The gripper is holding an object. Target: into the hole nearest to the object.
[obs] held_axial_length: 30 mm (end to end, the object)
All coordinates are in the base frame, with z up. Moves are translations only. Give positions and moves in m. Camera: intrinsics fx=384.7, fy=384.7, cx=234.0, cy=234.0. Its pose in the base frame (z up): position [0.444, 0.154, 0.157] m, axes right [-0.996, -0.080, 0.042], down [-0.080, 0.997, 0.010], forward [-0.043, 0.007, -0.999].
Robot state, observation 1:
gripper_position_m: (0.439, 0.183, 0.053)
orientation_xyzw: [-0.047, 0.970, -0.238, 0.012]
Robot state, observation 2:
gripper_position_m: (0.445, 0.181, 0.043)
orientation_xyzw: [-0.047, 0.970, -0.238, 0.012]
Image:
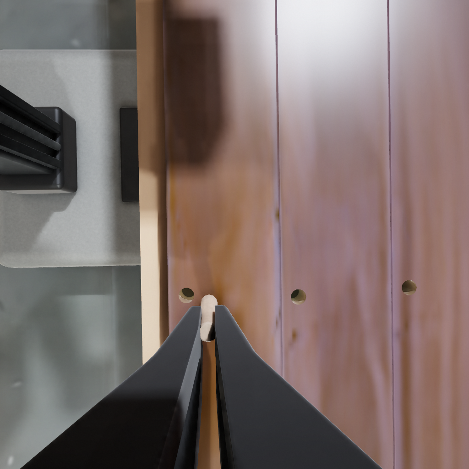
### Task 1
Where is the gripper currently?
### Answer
(0.445, 0.181, 0.043)
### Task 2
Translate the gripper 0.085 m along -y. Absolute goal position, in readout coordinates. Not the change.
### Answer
(0.445, 0.096, 0.043)
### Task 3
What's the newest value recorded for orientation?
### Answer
[-0.047, 0.970, -0.238, 0.012]
